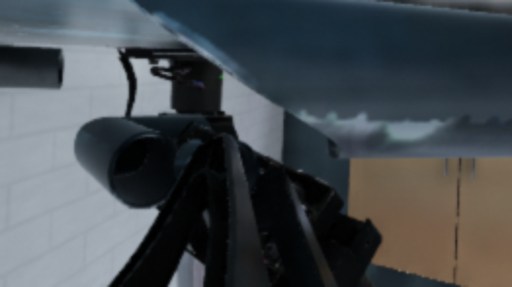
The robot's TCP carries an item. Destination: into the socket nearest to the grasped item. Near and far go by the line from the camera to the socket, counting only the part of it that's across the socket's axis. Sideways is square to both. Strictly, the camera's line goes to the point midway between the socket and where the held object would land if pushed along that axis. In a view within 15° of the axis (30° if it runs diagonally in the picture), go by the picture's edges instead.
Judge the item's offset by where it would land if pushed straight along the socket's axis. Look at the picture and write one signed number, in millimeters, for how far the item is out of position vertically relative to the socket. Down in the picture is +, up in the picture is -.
-9.2 mm
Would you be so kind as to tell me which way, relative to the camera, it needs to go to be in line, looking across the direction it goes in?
Toward the camera
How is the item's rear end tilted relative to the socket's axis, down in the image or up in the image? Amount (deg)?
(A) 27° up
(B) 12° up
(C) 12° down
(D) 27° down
B
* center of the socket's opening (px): (147, 170)
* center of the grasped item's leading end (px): (194, 166)
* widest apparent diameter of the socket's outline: 71 px
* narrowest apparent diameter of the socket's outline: 61 px
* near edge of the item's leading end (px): (175, 155)
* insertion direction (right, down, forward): [-0.51, -0.01, 0.86]
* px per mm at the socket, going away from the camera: 2.5
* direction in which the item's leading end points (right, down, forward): [-0.62, 0.14, 0.77]
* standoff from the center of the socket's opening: 3.9 mm
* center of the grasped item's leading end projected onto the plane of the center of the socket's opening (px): (189, 164)
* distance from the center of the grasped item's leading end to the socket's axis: 17.0 mm
